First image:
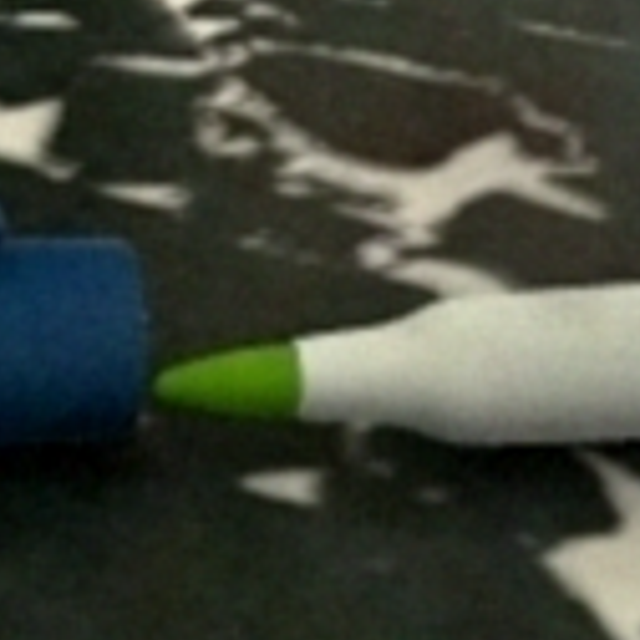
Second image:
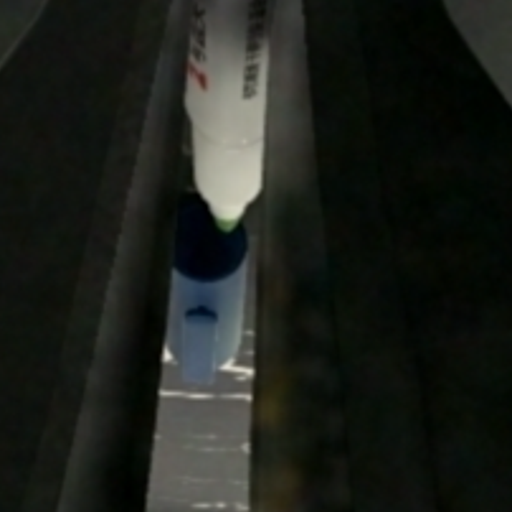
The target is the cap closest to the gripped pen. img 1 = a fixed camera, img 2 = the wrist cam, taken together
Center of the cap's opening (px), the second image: (206, 242)
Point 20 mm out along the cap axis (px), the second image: (209, 178)
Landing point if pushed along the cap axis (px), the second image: (226, 230)
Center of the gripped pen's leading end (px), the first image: (154, 387)
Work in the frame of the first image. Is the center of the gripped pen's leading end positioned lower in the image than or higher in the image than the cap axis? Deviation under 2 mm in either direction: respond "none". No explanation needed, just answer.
Lower
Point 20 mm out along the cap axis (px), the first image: (479, 328)
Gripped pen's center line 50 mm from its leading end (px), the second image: (236, 37)
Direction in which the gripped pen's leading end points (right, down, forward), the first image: [-0.99, 0.05, -0.10]
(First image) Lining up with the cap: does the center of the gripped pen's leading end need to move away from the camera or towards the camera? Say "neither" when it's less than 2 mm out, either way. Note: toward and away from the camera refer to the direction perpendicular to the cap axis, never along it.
neither
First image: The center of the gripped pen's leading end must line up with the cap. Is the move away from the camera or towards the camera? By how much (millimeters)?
Away, 1.3 mm
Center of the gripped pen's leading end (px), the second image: (226, 226)
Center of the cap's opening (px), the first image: (123, 337)
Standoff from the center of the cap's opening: 1.3 mm
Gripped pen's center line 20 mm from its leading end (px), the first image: (513, 367)
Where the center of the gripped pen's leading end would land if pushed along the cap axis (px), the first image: (131, 388)
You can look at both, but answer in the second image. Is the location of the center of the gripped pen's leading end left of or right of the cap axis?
Right
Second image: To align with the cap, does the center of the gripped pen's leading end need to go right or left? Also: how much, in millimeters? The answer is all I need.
Left, 2.4 mm
